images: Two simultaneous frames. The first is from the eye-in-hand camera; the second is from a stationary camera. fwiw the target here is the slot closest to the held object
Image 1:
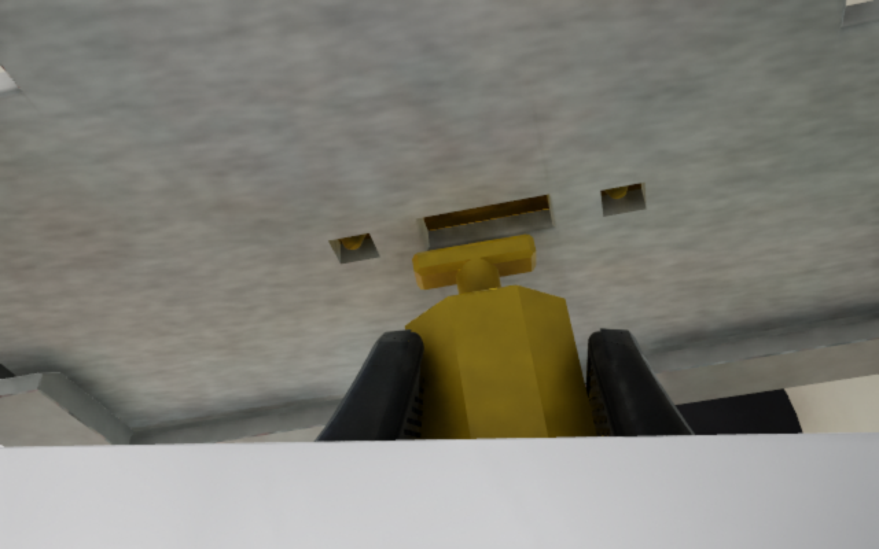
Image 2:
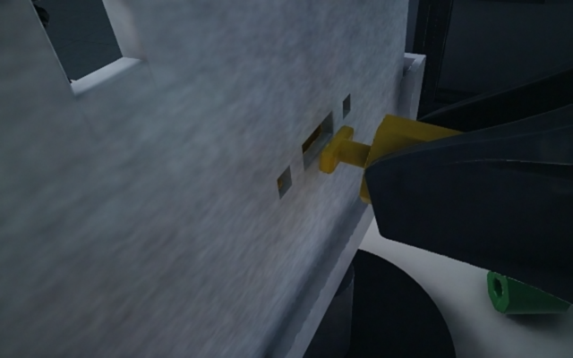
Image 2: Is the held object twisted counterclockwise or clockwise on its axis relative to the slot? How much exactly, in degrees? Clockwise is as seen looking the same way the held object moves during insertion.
Clockwise, 6°

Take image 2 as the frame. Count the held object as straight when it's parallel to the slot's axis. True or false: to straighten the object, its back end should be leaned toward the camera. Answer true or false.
true

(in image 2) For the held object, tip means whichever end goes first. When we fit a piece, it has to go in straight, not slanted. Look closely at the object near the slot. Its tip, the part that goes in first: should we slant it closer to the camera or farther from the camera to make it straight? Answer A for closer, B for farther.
B

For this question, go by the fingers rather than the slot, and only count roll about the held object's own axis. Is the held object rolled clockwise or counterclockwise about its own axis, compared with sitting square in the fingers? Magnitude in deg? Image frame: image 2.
Counterclockwise, 2°

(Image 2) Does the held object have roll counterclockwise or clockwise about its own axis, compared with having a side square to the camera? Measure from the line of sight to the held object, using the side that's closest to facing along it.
Counterclockwise

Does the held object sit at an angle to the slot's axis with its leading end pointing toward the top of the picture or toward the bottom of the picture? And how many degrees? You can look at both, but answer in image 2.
Up, 4°

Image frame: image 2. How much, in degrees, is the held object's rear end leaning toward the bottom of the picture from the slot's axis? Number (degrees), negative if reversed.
4
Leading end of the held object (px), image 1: [472, 250]
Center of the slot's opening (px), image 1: [486, 224]
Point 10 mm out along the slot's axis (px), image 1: [492, 273]
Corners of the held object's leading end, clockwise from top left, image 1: [410, 250], [532, 229], [532, 250], [415, 270]
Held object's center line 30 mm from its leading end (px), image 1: [504, 422]
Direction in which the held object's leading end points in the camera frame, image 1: [-0.14, -0.87, 0.47]
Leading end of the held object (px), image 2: [330, 146]
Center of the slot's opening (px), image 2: [319, 139]
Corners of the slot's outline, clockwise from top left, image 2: [332, 111], [333, 134], [305, 170], [303, 146]
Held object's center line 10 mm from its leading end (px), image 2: [361, 155]
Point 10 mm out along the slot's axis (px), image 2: [349, 145]
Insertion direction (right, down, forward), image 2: [-0.87, -0.22, 0.43]
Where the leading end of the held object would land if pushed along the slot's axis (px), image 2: [315, 143]
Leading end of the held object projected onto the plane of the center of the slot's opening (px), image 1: [470, 227]
